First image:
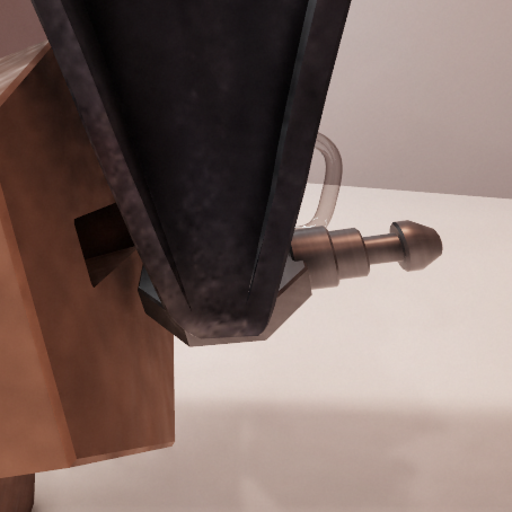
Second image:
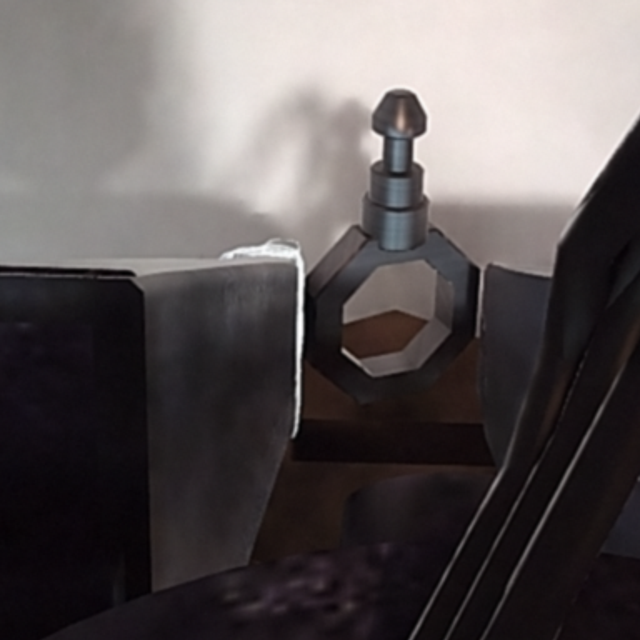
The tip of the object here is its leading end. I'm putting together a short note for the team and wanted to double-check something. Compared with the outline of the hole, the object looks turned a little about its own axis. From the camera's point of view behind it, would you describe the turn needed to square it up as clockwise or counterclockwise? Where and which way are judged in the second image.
Clockwise
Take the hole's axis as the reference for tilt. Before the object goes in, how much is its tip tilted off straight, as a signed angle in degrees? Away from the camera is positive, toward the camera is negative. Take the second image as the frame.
-6°
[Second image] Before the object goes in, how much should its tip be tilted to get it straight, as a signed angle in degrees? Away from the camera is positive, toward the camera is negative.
+6°
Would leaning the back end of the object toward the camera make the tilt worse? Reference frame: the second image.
No
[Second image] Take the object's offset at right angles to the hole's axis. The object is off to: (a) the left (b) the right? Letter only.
a
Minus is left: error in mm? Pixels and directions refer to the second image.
-2 mm
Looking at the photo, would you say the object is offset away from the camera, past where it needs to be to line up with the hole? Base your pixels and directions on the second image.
Yes
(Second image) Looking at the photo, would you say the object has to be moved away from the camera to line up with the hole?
No
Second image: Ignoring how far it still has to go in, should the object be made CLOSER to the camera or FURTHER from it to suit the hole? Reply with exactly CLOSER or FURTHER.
CLOSER
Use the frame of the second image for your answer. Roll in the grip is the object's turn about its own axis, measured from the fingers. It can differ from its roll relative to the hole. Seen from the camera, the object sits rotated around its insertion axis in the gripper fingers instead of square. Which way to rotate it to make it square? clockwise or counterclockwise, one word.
clockwise
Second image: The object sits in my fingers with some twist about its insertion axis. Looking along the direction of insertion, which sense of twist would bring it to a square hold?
Clockwise
